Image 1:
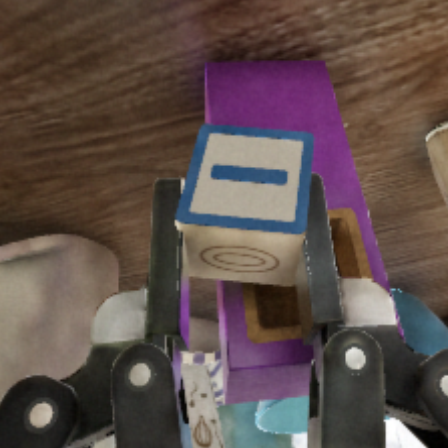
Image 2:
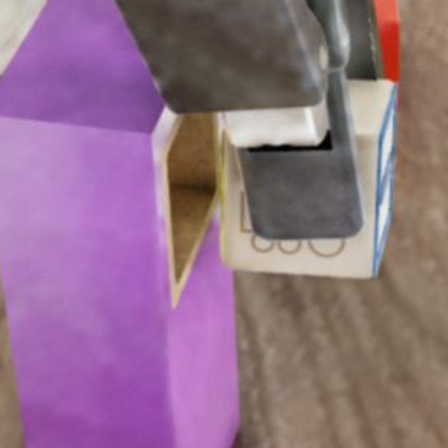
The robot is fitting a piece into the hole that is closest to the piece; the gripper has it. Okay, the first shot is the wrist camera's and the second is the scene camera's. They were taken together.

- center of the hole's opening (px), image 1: (306, 269)
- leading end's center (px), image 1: (247, 235)
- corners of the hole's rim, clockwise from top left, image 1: (246, 223), (346, 217), (372, 319), (259, 329)
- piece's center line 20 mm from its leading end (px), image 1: (247, 195)
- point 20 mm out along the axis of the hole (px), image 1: (318, 232)
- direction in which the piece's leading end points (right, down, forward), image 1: [-0.02, 0.63, 0.77]
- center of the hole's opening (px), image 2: (192, 174)
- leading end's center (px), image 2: (233, 169)
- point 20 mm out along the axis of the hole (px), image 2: (296, 186)
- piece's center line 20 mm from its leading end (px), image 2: (333, 177)
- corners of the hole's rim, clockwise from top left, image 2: (209, 60), (217, 193), (175, 289), (165, 152)
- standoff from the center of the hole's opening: 3.5 mm
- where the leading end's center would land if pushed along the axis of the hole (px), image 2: (216, 167)
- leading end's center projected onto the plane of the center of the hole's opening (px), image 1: (247, 241)
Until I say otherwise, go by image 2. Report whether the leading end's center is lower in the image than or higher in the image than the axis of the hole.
higher
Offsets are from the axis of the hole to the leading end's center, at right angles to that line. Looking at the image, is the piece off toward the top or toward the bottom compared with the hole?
It's off toward the top of the image.
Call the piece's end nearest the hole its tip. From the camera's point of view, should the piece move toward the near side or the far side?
Toward the near side.
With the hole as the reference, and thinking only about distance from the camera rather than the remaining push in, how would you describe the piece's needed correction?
Closer to the camera
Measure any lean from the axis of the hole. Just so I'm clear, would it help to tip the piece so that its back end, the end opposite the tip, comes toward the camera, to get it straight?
Yes
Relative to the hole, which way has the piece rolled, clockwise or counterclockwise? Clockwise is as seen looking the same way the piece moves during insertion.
clockwise
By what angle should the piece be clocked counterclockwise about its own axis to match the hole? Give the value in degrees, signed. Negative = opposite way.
+14
